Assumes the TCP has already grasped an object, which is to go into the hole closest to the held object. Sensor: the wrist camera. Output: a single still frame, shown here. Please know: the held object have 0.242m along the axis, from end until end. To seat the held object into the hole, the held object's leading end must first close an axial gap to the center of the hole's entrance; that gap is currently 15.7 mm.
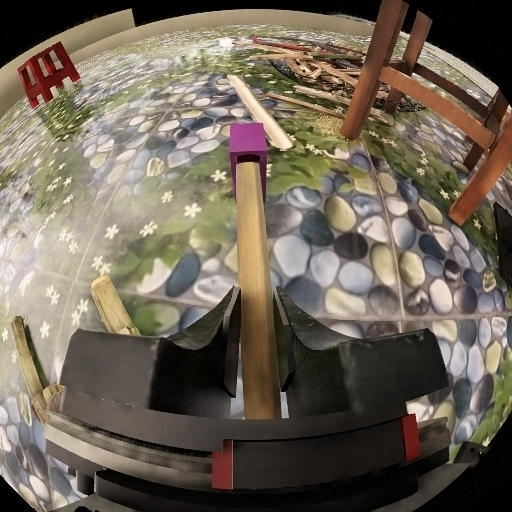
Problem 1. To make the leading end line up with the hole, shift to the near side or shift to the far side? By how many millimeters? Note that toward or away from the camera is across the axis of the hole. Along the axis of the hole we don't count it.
3.8 mm to the far side
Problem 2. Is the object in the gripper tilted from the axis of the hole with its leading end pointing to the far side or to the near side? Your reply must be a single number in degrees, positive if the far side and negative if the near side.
0
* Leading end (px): [247, 164]
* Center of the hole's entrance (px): [248, 157]
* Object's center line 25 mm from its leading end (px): [248, 182]
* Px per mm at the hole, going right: 1.0
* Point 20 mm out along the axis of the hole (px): [249, 170]
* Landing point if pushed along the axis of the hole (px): [247, 155]
